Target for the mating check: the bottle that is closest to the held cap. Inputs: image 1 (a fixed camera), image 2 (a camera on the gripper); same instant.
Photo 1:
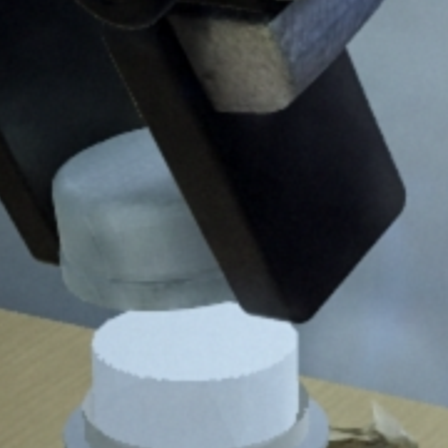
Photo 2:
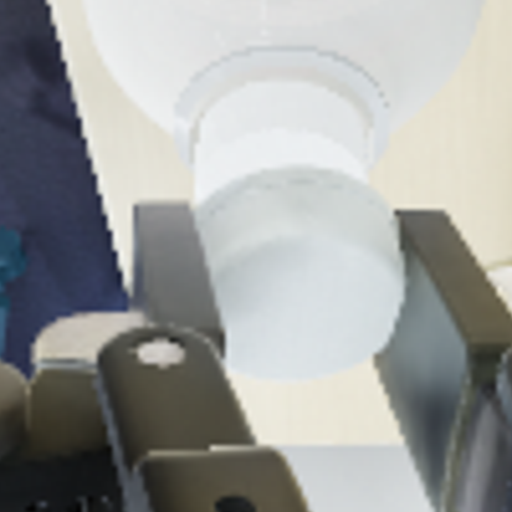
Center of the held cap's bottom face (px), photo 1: [195, 257]
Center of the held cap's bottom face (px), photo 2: [286, 248]
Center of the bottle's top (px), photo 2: [279, 190]
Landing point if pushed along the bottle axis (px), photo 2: [287, 198]
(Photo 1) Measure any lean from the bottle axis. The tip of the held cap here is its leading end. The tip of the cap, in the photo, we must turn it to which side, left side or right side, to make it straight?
left
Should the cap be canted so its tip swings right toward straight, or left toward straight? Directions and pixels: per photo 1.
Left
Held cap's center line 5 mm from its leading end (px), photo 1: [188, 214]
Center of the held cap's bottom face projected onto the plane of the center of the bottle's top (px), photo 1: [196, 331]
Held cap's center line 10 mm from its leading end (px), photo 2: [295, 305]
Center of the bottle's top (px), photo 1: [196, 337]
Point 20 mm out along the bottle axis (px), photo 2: [278, 311]
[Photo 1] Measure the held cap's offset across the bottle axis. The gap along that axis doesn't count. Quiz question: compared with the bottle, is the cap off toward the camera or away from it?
Away from it
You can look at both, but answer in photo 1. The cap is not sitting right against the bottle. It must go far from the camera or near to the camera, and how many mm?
Near to the camera, by 1.8 mm.
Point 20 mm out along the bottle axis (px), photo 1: [192, 163]
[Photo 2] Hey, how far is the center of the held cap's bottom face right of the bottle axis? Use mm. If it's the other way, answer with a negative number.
1.0
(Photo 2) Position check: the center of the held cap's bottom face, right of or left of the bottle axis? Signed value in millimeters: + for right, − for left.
1.0
